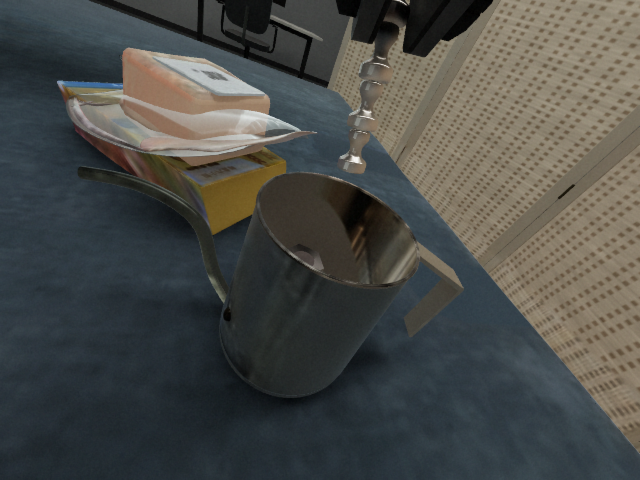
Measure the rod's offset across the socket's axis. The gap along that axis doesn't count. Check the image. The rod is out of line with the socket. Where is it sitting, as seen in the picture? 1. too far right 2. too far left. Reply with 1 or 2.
1
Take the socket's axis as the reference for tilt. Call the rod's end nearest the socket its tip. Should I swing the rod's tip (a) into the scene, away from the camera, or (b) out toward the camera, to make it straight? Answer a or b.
a
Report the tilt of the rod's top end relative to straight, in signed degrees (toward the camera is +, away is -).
-10°
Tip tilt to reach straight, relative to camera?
10° away from the camera.
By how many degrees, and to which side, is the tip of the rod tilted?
10° to the right
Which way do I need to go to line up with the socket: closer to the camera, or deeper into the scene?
Closer to the camera.
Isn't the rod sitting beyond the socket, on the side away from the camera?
Yes
